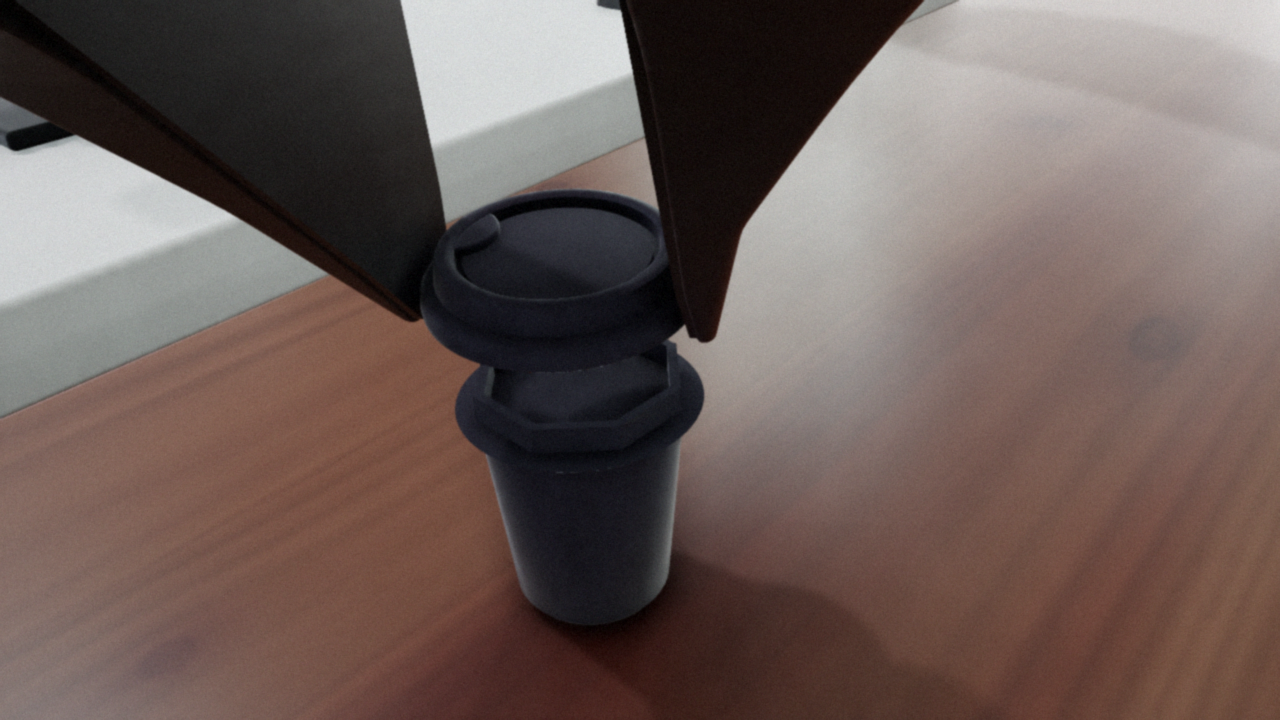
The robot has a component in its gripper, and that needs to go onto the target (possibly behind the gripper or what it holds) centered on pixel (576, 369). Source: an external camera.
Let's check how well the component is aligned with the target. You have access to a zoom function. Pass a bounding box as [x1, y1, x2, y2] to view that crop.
[330, 70, 810, 550]
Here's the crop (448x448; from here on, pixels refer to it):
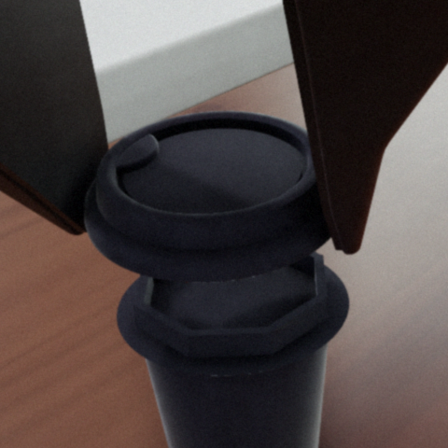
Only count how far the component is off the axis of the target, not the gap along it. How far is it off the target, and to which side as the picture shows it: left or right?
1 mm to the left
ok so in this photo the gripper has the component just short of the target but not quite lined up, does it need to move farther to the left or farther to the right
farther to the right
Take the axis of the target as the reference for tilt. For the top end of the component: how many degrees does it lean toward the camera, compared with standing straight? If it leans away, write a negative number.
+3.9°
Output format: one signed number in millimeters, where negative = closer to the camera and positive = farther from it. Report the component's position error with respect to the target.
-4
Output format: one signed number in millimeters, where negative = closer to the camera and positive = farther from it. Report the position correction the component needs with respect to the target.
4
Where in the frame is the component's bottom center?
(216, 206)
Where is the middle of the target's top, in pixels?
(230, 279)
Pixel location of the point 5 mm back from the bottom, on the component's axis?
(213, 175)
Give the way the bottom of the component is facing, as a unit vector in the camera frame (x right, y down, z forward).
[0.04, 0.81, 0.58]
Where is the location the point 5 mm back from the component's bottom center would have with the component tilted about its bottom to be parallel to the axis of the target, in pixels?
(213, 173)
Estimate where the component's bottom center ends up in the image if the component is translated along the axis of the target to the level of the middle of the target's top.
(224, 295)
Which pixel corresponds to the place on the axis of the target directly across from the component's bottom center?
(223, 192)
